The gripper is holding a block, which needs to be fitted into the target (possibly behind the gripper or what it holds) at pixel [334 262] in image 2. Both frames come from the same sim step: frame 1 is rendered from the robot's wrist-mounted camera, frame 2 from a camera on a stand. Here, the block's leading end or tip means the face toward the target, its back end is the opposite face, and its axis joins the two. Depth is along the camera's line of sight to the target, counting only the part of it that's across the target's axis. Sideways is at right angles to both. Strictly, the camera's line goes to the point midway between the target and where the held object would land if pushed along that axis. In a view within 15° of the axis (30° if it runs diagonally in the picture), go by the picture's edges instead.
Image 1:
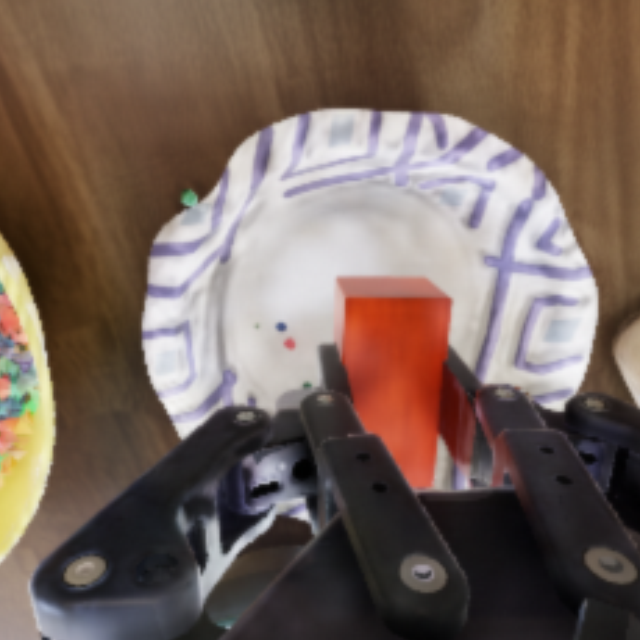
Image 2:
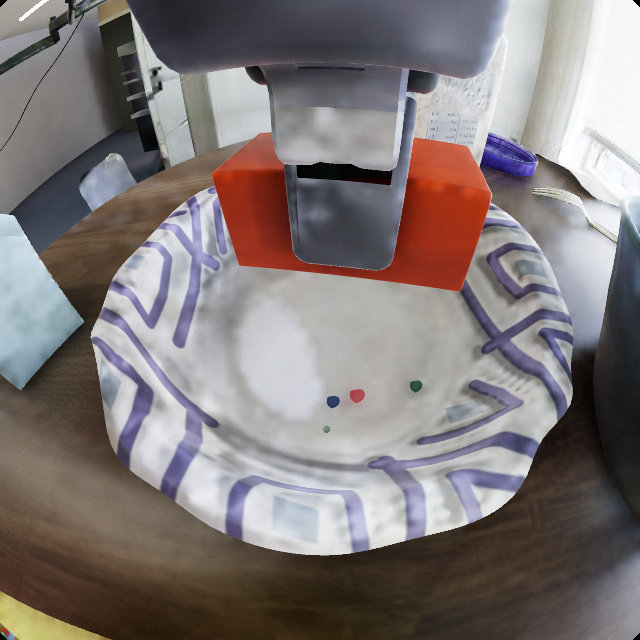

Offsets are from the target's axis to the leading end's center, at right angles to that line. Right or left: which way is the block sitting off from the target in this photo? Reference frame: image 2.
right

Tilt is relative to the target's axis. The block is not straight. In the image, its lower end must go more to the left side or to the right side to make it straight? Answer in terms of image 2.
left

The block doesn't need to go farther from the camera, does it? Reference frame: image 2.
No, it doesn't.

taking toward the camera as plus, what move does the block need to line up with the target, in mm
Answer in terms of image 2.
+2.4 mm
